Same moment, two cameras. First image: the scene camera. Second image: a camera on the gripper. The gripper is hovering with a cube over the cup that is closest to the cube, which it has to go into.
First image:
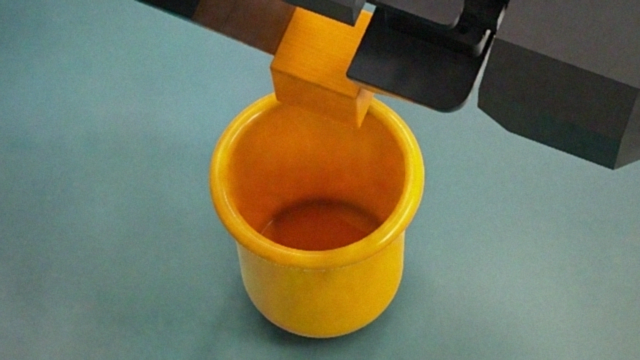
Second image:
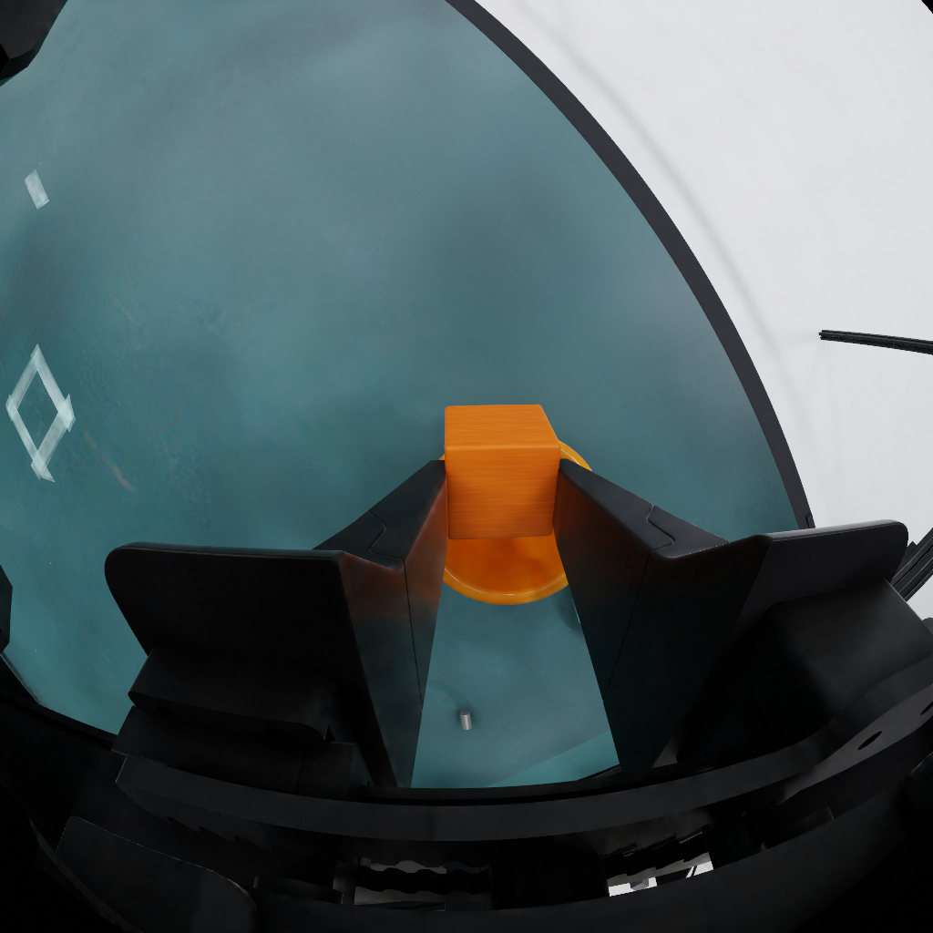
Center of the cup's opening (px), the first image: (316, 171)
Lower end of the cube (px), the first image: (333, 77)
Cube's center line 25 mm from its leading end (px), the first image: (329, 43)
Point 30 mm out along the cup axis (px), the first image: (312, 112)
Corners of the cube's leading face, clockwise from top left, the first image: (308, 24), (391, 54), (358, 131), (274, 100)
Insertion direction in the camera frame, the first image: [0.03, 0.51, 0.86]
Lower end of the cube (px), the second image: (492, 446)
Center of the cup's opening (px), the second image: (510, 526)
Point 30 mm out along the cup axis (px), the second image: (517, 576)
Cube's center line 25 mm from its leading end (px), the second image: (502, 495)
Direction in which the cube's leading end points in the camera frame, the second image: [-0.04, -0.48, 0.88]
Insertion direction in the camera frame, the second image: [0.03, -0.29, 0.96]
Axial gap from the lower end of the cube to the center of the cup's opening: 6 mm
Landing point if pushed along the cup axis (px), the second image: (492, 441)
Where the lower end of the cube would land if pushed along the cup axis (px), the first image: (334, 89)
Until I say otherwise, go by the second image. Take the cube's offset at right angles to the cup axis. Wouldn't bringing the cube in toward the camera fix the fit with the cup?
No
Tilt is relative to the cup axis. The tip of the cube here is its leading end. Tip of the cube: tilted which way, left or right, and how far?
2° to the left
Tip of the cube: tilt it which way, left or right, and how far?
2° to the right
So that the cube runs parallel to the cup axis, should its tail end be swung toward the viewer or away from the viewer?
Toward
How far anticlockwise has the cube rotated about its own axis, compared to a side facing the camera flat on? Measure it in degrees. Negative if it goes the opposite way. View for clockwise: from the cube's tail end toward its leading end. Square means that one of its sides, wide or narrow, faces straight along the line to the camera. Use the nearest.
-11
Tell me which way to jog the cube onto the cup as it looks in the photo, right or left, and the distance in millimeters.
Right, 2 millimeters
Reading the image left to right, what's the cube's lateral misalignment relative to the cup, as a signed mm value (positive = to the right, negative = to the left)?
-2 mm
